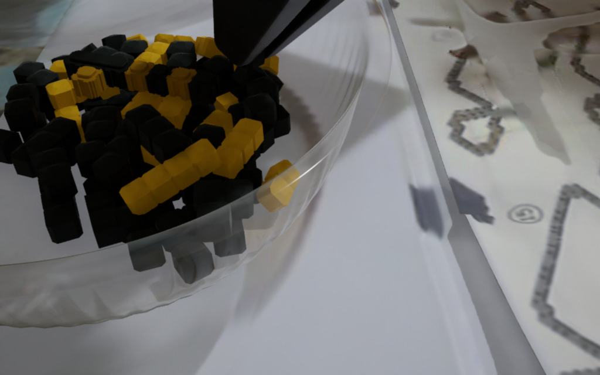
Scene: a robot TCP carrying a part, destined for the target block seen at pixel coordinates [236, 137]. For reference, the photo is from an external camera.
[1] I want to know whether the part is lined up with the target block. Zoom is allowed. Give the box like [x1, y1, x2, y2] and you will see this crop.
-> [160, 20, 320, 180]
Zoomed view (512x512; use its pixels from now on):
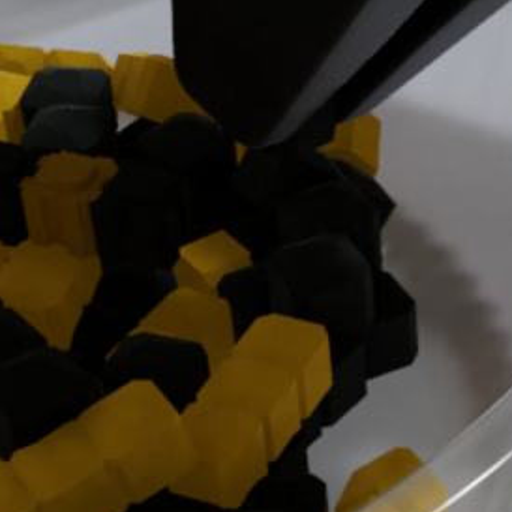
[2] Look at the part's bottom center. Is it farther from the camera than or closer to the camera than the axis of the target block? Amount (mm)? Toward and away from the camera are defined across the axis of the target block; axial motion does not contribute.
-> 9.7 mm farther
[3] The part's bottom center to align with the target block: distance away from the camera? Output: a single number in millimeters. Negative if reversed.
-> -9.7
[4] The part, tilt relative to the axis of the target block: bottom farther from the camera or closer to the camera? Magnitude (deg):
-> 10.1 degrees closer
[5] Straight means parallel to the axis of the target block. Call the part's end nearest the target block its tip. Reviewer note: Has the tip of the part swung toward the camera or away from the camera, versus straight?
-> The tip has swung 10.1° toward the camera.
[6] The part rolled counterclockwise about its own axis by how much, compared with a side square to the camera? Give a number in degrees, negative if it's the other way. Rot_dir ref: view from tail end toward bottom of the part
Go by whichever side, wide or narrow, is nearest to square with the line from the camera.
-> -33.3
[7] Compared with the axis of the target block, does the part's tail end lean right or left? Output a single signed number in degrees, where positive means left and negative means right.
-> -11.2
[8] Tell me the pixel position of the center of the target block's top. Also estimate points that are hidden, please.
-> x=245, y=377
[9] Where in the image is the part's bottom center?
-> x=276, y=133
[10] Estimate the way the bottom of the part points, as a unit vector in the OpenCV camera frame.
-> [-0.14, 0.85, 0.51]
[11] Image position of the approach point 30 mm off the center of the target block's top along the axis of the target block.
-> x=210, y=87
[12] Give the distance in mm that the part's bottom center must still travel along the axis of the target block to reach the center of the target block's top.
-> 19.0 mm
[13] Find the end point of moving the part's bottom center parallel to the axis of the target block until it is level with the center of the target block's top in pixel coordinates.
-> x=294, y=308
